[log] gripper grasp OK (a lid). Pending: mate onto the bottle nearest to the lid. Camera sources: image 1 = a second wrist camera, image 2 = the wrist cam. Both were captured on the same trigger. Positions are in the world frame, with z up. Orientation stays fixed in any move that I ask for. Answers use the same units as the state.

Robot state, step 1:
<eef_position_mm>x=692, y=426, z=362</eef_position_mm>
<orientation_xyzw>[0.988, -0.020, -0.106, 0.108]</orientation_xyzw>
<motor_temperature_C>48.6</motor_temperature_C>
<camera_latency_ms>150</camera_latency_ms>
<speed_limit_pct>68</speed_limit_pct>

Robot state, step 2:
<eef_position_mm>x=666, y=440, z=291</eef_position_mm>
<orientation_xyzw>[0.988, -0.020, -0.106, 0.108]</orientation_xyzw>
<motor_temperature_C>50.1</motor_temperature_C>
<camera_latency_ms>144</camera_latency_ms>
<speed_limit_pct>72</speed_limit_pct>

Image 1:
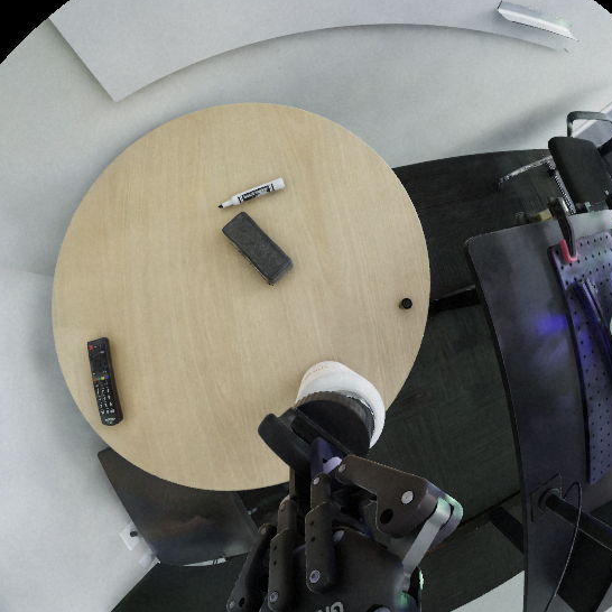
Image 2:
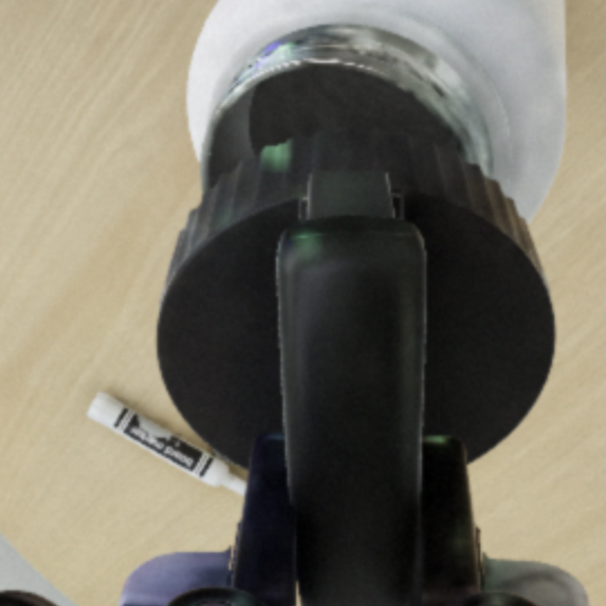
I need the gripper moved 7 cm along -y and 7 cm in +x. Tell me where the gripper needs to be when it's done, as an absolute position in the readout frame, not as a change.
x=736, y=370, z=291

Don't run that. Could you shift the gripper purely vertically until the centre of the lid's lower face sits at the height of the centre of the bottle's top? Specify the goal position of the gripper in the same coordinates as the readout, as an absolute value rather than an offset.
x=666, y=440, z=275

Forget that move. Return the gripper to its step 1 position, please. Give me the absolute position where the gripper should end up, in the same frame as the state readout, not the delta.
x=692, y=426, z=362
